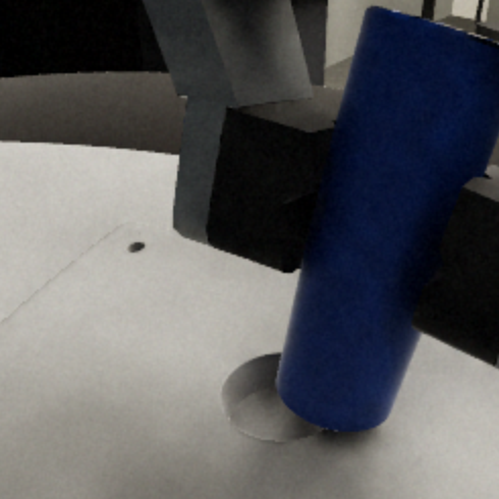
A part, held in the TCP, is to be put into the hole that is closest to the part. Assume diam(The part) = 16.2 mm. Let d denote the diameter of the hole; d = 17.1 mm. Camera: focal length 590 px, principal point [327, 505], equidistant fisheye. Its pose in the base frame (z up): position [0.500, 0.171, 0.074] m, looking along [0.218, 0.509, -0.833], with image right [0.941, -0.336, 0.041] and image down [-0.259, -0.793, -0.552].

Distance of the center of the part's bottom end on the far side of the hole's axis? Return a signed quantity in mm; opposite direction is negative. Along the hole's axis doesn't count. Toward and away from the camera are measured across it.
-2
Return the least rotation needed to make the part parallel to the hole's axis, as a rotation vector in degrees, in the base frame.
[2, -12, 0]
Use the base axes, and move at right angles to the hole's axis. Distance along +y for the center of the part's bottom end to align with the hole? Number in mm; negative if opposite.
4
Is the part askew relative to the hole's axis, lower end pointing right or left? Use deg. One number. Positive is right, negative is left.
-10
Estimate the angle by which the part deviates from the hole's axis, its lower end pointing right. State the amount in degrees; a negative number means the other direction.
-10
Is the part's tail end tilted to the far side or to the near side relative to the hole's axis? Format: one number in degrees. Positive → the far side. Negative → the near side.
6
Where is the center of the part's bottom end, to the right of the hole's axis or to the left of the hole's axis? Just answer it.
right
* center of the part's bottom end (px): [334, 392]
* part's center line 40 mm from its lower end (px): [424, 104]
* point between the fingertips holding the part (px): [363, 293]
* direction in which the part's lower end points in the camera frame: [-0.22, 0.62, 0.75]
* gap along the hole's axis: 2 mm
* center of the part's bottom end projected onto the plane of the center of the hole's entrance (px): [333, 403]
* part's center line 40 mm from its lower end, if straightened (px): [355, 102]
